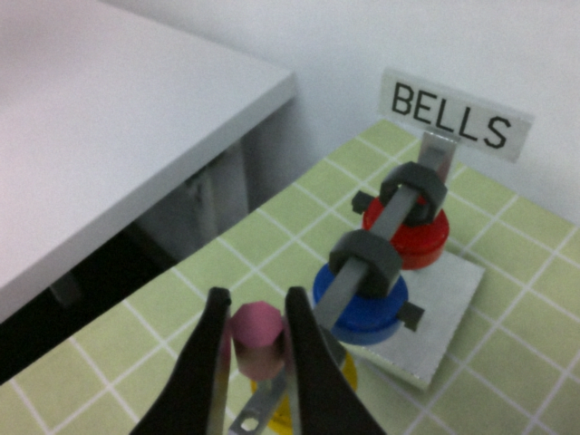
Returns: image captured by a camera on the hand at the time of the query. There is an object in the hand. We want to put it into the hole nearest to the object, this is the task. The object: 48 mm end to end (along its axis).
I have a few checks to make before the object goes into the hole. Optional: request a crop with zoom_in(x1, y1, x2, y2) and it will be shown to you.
zoom_in(210, 315, 330, 435)
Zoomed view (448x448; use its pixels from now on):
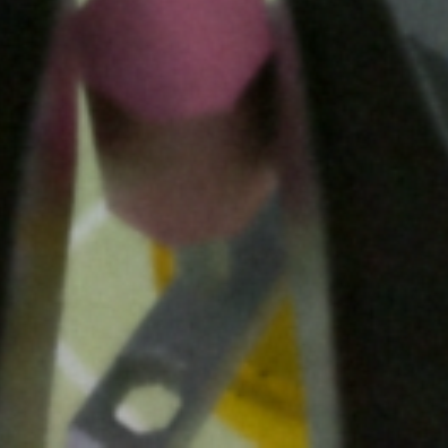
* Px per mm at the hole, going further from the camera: 10.7
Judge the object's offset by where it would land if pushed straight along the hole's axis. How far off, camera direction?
8.2 mm too far from the camera.
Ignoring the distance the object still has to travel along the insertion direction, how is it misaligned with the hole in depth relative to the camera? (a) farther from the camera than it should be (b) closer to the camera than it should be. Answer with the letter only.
a
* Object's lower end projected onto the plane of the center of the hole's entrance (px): (204, 298)
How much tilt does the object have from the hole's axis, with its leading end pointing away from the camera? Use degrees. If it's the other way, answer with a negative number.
0
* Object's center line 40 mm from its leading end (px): (179, 81)
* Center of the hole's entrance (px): (145, 393)
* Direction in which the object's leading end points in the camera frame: [0.01, 0.66, 0.75]
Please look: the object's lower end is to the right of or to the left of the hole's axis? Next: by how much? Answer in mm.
Right, 6.6 mm
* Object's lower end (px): (203, 290)
